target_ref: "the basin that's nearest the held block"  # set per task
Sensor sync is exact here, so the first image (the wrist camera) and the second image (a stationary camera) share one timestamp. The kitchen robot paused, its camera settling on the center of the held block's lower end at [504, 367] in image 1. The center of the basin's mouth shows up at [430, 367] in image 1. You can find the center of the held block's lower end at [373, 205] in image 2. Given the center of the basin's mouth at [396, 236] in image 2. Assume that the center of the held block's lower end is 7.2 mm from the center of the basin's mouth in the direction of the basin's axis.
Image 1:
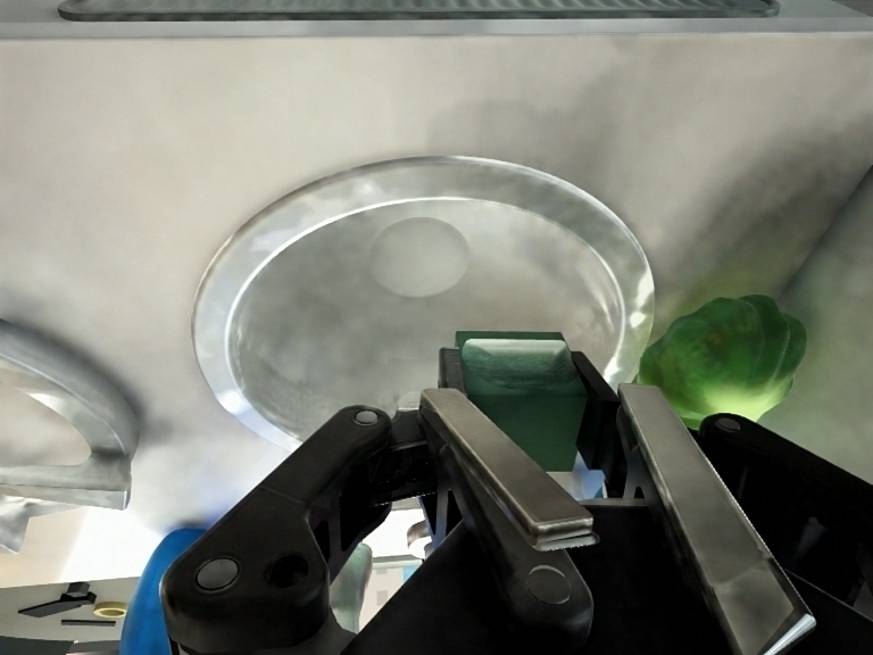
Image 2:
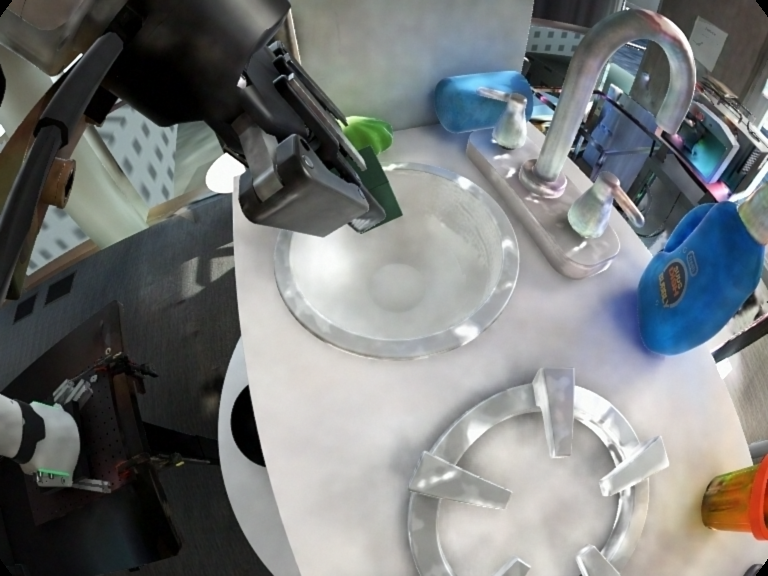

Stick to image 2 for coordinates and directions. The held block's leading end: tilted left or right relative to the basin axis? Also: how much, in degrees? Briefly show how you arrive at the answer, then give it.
Leading end at [373, 205]
10 mm back along its center line: [369, 197]
If it were straight, that would be at [372, 194]
The difference has a component of 3.7 px left
At about 1.52 px/mm, that's 3.7 / 1.52 = 2.4 mm
Its tail end leans asin(2.4 / 10) = 14° that way, so its leading end points right
So: Right, 14 degrees

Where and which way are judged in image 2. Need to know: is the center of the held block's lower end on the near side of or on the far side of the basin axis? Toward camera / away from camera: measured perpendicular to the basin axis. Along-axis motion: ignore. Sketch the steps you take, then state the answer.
Image 2: leading end at [373, 205], basin at [396, 236]
Image 1: leading end at [504, 367], basin at [430, 367]
Let g be the gap along the axis, d the offset away from image 2's camera, and s the offset to the right in image 2
s ≈ -13.6 mm
In image 2 it looks 21.7 mm out along the axis: 0.64 g + 0.77 d + 0.04 s = 21.7
In image 1 it looks 26.3 mm across the axis (right is positive): 0.94 d - 0.35 s = 26.3
Solving: g = 7.2 mm, d = 22.9 mm
So: Far side

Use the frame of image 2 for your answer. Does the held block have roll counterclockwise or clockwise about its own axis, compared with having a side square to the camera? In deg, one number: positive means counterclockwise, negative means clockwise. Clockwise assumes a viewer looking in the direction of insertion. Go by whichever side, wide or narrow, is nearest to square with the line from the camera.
-5

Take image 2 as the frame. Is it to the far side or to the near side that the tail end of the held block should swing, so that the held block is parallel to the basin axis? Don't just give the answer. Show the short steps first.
Leading end at [373, 205]
10 mm back along its center line: [369, 197]
If it were straight, that would be at [372, 194]
The difference has a component of 1.5 px to the near side
At about 1.02 px/mm, that's 1.5 / 1.02 = 1.5 mm
Its tail end leans asin(1.5 / 10) = 9° that way, so its leading end points to the far side
So: Far side
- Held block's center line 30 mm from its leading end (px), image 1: [518, 422]
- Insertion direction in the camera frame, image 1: [-0.09, -0.72, 0.69]
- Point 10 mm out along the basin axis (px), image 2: [395, 226]
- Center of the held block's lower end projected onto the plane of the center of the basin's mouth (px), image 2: [374, 212]
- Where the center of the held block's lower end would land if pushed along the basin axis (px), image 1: [500, 351]

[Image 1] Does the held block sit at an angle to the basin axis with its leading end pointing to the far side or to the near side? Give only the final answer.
Far side

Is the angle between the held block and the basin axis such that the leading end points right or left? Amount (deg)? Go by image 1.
Right, 1 degree
